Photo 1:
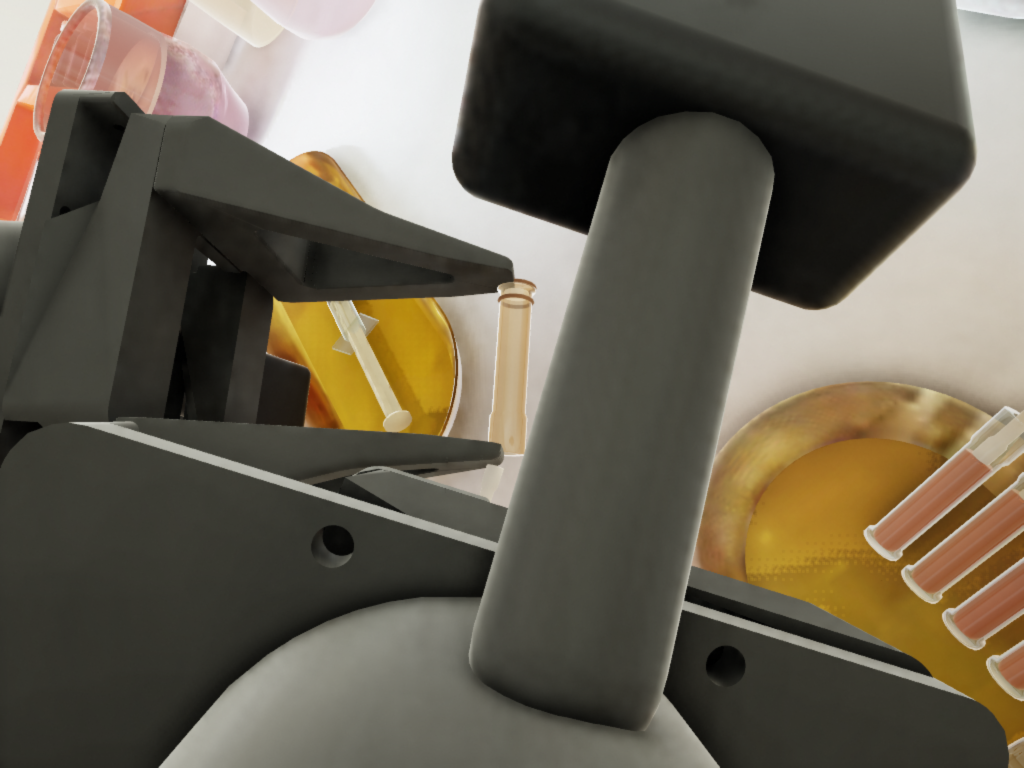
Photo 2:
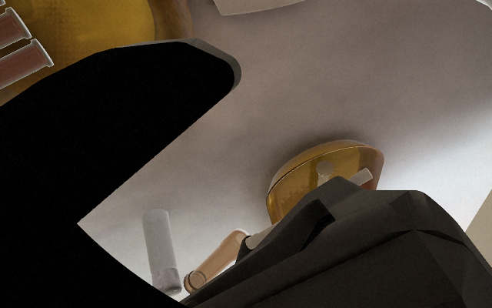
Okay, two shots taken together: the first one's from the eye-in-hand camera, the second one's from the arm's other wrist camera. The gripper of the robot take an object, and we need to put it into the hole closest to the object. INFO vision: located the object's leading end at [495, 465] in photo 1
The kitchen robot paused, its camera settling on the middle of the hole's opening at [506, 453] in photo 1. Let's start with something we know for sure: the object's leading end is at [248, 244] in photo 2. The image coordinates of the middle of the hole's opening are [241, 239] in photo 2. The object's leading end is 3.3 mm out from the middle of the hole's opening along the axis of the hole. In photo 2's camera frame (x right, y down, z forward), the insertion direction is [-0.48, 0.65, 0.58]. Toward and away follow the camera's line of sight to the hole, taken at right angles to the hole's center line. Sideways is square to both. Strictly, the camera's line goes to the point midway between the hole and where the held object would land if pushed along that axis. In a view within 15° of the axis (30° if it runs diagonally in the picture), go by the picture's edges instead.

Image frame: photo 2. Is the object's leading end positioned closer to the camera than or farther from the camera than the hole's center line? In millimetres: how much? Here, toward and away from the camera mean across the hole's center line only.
2 mm closer

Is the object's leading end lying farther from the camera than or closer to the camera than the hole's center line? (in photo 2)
Closer

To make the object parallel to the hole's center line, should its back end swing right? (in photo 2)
No

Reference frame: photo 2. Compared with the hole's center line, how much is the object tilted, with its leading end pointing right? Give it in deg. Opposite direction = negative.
-13

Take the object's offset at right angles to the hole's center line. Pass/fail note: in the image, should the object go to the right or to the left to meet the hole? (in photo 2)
To the left

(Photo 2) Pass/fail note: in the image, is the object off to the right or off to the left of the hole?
Off to the right

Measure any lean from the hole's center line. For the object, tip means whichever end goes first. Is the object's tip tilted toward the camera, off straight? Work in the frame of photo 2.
Yes.
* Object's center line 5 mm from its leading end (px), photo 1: [489, 485]
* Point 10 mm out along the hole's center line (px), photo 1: [505, 495]
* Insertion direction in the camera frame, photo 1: [0.02, -0.98, 0.20]
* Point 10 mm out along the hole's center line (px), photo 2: [254, 225]
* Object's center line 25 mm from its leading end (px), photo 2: [304, 211]
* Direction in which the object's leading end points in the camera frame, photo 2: [-0.74, 0.54, 0.40]
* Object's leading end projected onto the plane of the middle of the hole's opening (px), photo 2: [244, 249]
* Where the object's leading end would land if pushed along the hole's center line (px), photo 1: [496, 451]

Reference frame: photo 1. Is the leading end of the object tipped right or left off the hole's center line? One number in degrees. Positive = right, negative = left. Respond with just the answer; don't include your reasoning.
17
